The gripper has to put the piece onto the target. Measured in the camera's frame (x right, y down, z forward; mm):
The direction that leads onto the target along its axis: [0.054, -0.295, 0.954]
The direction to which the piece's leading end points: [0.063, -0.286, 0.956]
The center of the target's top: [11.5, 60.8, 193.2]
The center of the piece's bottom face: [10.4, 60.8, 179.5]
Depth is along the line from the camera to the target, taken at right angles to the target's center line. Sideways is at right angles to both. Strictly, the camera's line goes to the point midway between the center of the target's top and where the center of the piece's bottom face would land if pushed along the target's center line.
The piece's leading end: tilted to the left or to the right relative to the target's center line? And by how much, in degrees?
1° right

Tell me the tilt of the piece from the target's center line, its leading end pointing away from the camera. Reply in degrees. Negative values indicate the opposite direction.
+1

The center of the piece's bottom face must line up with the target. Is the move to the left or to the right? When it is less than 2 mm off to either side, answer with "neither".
neither

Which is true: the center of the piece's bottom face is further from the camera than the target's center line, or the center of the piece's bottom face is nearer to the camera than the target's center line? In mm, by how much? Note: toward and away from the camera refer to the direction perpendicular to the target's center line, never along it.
4.0 mm nearer
